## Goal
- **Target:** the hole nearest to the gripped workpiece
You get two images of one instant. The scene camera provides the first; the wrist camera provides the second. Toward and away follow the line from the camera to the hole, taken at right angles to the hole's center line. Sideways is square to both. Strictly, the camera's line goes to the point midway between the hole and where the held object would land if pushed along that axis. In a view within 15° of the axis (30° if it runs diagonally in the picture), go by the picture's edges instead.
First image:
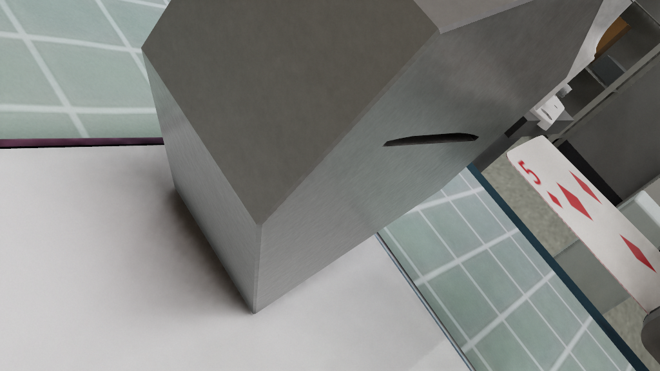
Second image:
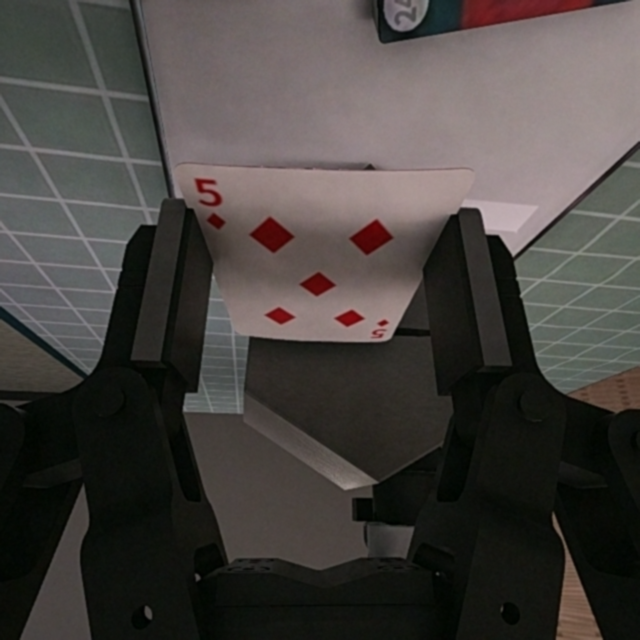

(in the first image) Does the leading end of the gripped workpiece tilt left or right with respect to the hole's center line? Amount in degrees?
left, 3 deg
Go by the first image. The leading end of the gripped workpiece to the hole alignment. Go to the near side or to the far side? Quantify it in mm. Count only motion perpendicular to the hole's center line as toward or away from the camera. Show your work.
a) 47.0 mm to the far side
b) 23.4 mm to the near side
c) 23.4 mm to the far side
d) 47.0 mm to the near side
The first image: leading end at (527, 141), hole at (440, 138)
The second image: leading end at (313, 339), hole at (375, 330)
Let g be the gap along the axis, d the offset away from the first image's camera, and s the offset to the right in the first image
s ≈ 17.4 mm
In the first image it looks 16.7 mm out along the axis: 0.97 g + 0.26 d - 0.01 s = 16.7
In the second image it looks -16.3 mm across the axis (right is positive): -0.94 d + 0.33 s = -16.3
Solving: g = 11.1 mm, d = 23.4 mm
Final answer: b
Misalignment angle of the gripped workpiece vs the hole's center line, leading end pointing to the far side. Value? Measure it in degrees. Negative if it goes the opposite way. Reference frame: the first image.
-6
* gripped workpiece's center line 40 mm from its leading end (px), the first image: (628, 247)
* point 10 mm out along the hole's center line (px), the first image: (463, 166)
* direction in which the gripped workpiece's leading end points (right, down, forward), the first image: [-0.63, -0.75, 0.22]
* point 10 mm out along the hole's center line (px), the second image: (382, 320)
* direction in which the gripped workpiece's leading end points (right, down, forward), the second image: [-0.05, 0.40, 0.92]
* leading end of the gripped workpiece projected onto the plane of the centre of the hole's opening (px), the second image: (308, 349)
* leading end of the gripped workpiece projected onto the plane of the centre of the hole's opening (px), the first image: (502, 113)
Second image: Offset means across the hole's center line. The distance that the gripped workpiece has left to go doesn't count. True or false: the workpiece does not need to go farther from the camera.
False
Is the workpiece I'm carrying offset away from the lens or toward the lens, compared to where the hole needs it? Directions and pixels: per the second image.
It's offset toward the lens.
